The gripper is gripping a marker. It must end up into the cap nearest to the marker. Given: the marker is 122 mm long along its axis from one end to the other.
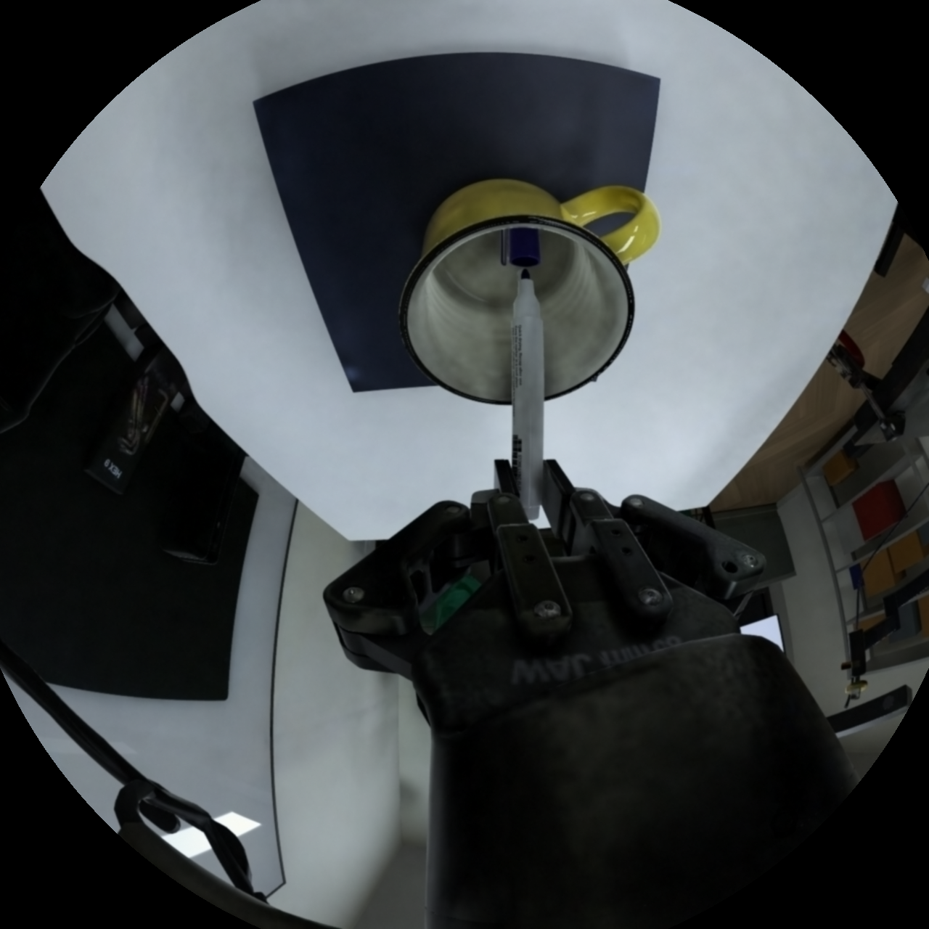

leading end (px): [525, 268]
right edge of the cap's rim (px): [538, 261]
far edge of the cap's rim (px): [525, 266]
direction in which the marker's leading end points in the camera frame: [0.01, -1.00, -0.10]
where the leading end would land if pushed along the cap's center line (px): [524, 263]

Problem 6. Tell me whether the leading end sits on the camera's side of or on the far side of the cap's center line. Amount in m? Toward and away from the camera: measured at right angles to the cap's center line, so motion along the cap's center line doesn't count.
far side, 0.0019 m

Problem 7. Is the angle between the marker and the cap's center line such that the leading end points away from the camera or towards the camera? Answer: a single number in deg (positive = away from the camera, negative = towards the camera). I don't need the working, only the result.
5.1

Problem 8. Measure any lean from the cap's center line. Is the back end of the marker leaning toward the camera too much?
Yes

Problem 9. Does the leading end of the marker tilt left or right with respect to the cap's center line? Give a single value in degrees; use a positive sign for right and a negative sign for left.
-0.6
